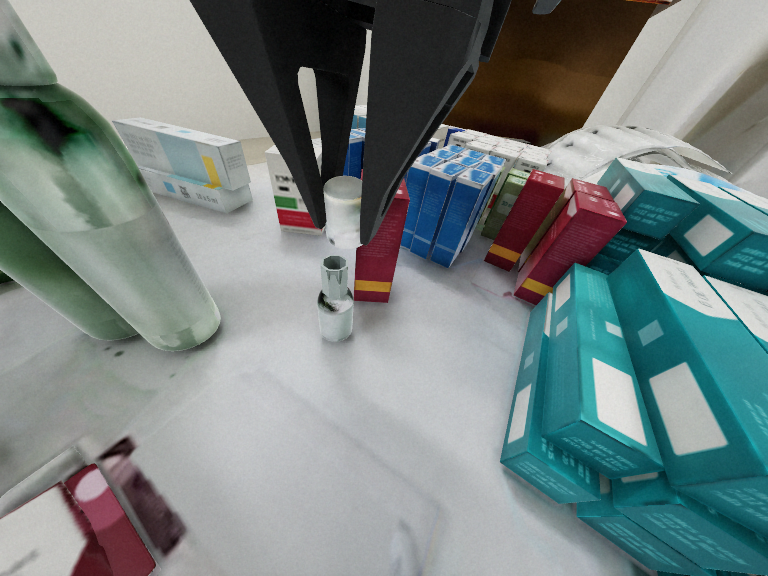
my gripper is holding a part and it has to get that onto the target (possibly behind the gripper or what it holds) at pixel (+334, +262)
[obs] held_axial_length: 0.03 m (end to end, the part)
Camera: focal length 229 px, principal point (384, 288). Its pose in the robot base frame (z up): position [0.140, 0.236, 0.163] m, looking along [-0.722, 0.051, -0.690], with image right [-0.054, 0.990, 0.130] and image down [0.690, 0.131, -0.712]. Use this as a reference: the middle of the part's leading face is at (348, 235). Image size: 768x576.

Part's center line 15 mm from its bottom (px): (346, 213)
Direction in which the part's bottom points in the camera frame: [-0.09, 0.50, 0.86]
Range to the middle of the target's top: 14.5 cm
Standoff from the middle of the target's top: 22.3 mm
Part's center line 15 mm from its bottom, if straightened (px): (348, 209)
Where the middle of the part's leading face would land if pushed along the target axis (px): (347, 267)
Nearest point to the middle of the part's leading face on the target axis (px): (334, 230)
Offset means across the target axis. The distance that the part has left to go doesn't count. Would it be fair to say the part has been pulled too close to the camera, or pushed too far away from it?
pulled
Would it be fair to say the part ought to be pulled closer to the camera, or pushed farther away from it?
pushed
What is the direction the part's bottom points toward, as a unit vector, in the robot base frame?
[-0.27, 0.02, -0.96]
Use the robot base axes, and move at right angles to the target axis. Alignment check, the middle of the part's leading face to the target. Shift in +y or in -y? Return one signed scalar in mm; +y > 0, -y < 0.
-8.3
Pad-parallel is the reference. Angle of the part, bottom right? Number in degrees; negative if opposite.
1.1
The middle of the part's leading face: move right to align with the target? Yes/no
No
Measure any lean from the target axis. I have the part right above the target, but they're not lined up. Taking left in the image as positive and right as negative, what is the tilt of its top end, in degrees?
3.8°
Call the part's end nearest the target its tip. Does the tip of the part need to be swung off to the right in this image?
No.
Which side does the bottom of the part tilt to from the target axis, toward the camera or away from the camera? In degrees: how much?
Away, 15.0°
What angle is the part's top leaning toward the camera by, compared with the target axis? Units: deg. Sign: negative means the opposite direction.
15.0
